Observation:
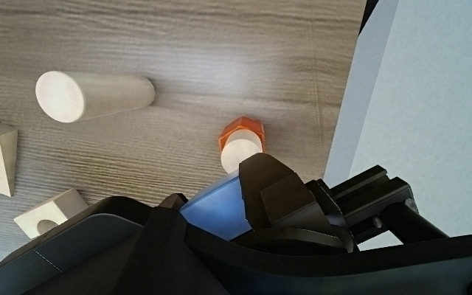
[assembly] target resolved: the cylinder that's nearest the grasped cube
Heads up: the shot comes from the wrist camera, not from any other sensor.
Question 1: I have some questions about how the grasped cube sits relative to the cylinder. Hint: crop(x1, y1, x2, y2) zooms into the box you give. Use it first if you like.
crop(140, 95, 340, 295)
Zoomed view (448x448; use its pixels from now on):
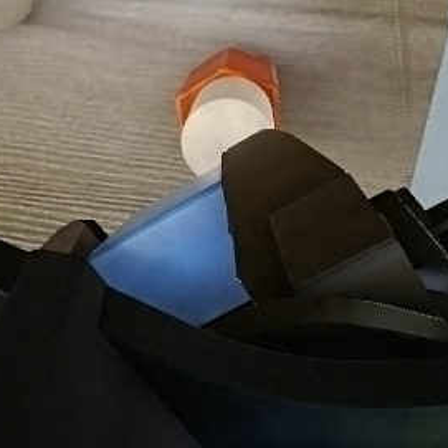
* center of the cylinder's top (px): (227, 144)
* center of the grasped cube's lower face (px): (212, 237)
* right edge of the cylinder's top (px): (275, 152)
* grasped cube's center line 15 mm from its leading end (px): (203, 260)
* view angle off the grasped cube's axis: 19 degrees
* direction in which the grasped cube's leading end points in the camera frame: [0.11, -0.06, 0.99]
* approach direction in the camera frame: [0.08, -0.31, 0.95]
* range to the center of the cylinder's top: 14.4 cm
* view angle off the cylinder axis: 22 degrees
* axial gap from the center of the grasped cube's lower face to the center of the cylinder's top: 36.9 mm
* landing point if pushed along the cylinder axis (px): (222, 170)

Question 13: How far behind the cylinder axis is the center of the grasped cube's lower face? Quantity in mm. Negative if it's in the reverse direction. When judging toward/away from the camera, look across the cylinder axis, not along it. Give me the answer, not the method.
8.9

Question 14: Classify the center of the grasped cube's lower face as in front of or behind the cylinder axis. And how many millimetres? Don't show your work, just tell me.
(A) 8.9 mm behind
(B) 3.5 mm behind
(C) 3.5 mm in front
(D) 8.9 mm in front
A

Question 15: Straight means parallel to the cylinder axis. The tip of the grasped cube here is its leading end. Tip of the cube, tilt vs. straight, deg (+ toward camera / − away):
-14°

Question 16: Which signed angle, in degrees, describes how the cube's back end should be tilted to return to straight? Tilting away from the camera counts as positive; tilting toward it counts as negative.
+14°

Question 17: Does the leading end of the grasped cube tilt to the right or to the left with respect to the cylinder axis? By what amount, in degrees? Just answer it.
4 degrees right
